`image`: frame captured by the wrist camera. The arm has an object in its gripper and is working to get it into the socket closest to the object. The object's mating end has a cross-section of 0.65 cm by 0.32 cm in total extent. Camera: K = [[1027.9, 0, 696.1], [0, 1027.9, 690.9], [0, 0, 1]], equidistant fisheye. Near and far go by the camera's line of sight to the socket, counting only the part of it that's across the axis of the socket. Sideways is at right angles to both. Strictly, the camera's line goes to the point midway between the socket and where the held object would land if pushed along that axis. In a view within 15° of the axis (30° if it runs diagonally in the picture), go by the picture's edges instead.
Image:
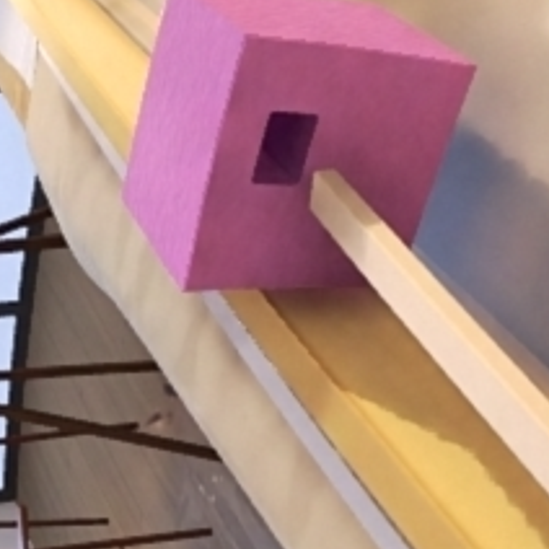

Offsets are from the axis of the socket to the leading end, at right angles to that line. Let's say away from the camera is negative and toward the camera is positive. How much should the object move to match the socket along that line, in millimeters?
+8 mm
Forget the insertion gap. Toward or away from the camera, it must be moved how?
Toward the camera
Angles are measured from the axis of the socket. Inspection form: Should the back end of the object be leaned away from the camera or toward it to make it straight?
The back end should be leaned 3° away from the camera.
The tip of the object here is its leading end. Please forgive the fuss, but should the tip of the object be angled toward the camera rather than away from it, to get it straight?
Yes
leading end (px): [322, 189]
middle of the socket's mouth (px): [284, 149]
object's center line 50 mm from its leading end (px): [497, 373]
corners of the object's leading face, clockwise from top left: [313, 170], [335, 168], [330, 207], [309, 209]
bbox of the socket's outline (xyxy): [250, 110, 319, 185]
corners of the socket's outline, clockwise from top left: [270, 110], [319, 114], [298, 185], [250, 184]
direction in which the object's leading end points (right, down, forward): [-0.60, -0.70, 0.39]
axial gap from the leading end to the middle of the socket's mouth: 0.002 m
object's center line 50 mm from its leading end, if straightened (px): [513, 380]
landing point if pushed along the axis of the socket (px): [317, 184]
